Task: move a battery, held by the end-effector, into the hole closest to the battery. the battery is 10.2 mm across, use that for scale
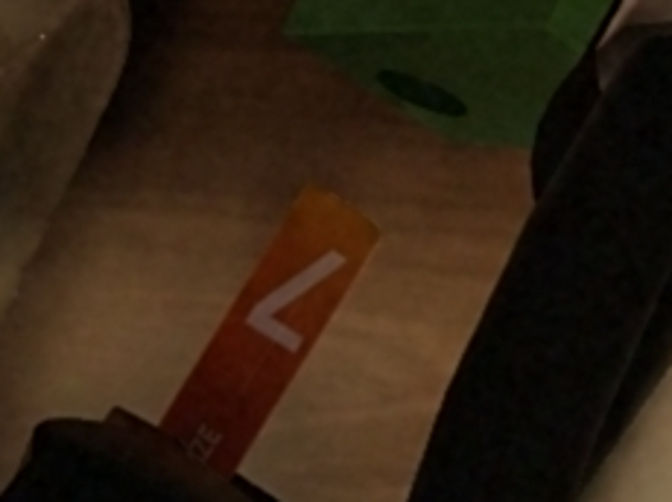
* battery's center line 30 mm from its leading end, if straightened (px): (237, 459)
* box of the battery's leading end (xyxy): [307, 182, 386, 232]
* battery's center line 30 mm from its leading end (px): (202, 439)
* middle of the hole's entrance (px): (421, 93)
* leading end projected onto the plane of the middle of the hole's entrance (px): (401, 80)
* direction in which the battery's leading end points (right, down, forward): [0.53, -0.84, -0.12]
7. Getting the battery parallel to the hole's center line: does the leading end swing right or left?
left
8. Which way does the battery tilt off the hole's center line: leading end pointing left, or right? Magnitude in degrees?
right, 9°
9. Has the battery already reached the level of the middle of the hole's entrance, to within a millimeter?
no
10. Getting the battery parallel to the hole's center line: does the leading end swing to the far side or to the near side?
far side
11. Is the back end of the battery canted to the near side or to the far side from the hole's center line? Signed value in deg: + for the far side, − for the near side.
3
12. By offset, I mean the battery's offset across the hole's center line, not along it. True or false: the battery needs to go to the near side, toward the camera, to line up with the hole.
False
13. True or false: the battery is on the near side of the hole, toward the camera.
True
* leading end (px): (346, 207)
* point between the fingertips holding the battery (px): (153, 498)
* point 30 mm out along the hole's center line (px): (312, 344)
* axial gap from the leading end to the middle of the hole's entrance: 15 mm
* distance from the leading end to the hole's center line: 3 mm
